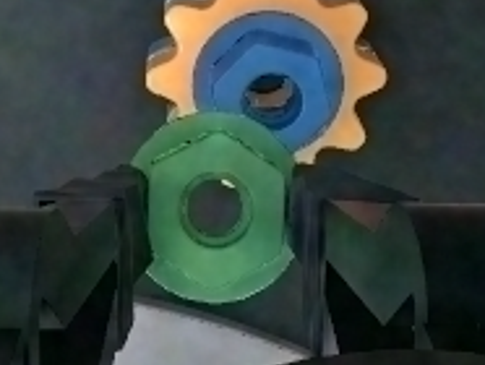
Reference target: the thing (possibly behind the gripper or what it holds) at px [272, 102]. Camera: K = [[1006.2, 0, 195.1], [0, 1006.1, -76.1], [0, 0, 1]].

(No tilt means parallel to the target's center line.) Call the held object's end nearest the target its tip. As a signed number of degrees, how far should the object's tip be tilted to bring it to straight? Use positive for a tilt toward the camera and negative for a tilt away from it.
+21.4°
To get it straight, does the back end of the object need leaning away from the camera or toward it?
Away from the camera
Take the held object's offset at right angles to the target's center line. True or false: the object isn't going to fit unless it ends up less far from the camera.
True
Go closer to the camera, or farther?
Closer.
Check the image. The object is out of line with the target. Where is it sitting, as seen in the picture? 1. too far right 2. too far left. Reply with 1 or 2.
2
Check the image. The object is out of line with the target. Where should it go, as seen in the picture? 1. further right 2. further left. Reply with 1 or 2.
1
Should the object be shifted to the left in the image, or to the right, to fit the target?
It should be shifted to the right.
